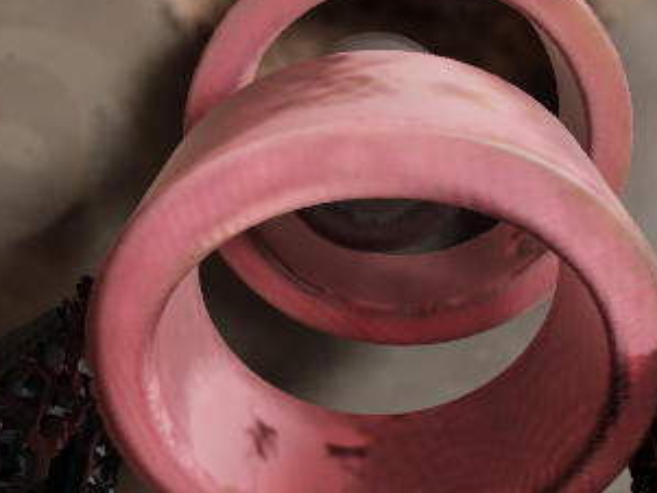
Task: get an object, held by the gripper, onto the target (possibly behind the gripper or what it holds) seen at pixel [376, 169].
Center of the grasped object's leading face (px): (378, 278)
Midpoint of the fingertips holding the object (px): (379, 330)
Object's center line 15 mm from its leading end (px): (379, 337)
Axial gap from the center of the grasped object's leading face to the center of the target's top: 3 mm
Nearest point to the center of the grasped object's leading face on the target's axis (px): (376, 177)
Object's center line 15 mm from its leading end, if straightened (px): (379, 337)
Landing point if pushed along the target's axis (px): (378, 269)
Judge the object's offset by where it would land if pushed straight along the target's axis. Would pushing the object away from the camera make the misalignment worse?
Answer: Yes
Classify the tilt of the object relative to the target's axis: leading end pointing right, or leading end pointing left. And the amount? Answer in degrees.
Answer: 0°
